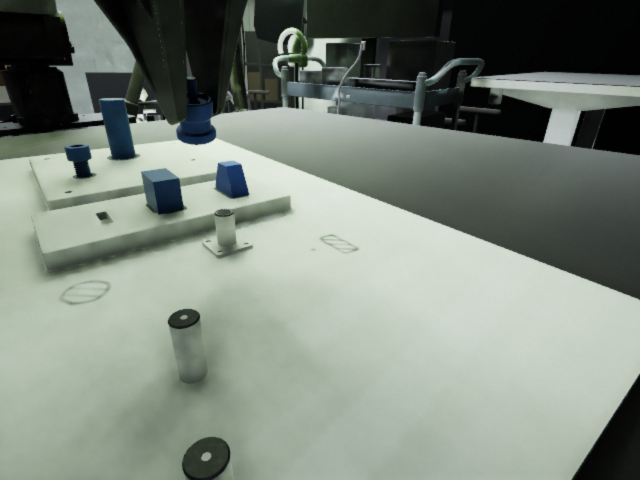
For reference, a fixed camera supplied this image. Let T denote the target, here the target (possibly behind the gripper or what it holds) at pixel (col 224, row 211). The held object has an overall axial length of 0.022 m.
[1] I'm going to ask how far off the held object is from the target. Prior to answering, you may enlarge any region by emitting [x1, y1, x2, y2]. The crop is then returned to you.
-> [80, 0, 320, 240]
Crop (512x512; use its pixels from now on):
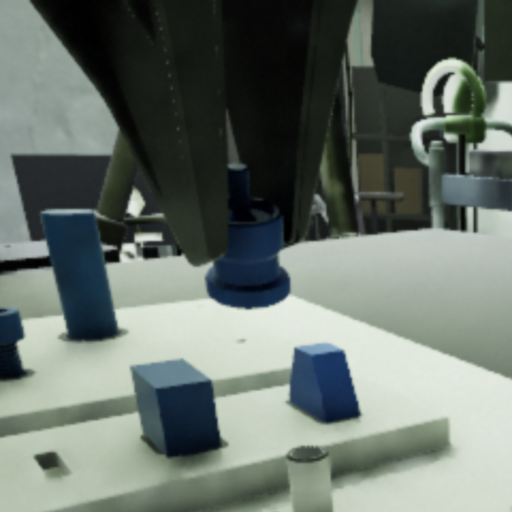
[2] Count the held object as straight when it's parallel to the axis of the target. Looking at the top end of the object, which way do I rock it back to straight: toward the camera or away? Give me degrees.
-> Away from the camera, 15°
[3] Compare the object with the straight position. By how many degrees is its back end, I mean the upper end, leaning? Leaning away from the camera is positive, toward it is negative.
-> -15°
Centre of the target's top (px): (307,452)
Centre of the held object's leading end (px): (249,291)
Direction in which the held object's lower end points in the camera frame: [-0.12, 0.76, 0.64]
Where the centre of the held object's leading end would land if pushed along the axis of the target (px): (269,457)
